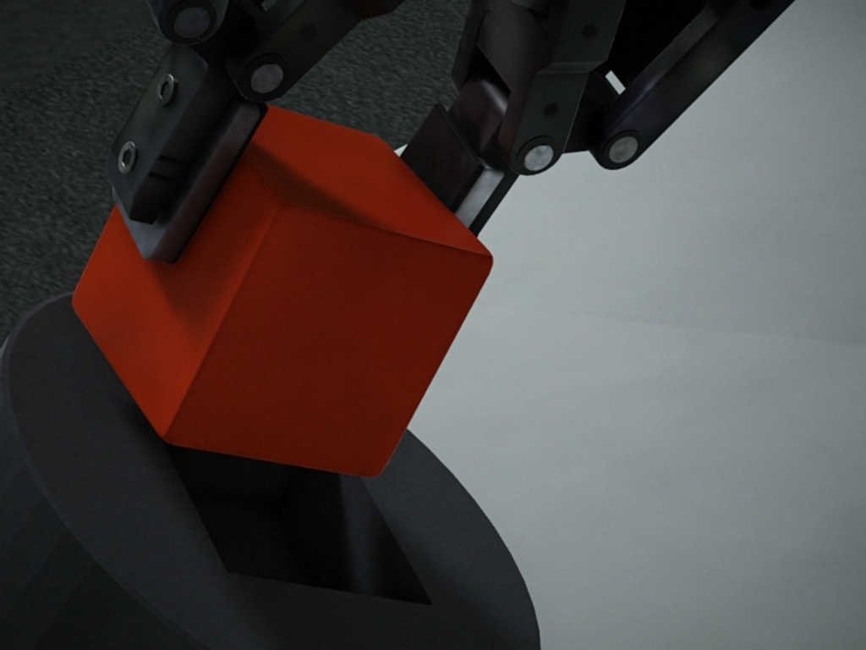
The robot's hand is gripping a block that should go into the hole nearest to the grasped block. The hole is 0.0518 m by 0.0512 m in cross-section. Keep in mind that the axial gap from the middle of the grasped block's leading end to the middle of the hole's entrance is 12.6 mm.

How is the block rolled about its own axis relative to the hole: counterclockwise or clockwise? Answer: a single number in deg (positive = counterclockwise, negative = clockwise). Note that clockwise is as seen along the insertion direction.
-2
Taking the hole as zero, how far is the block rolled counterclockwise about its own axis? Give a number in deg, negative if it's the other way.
-2
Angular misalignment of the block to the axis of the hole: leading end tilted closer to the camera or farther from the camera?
Closer
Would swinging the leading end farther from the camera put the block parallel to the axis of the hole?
Yes
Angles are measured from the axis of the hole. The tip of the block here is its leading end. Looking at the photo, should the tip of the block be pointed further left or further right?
It should be pointed further left.
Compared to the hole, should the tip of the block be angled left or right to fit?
Left.
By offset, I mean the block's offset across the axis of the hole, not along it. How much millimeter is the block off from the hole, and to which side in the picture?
21 mm to the left
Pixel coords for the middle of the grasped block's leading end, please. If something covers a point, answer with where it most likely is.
[222, 391]
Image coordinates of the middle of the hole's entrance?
[284, 495]
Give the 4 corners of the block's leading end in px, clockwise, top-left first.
[66, 303], [274, 345], [380, 481], [162, 445]
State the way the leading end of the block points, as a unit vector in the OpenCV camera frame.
[-0.45, 0.83, 0.32]
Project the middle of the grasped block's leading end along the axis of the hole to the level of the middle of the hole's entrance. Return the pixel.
[189, 439]
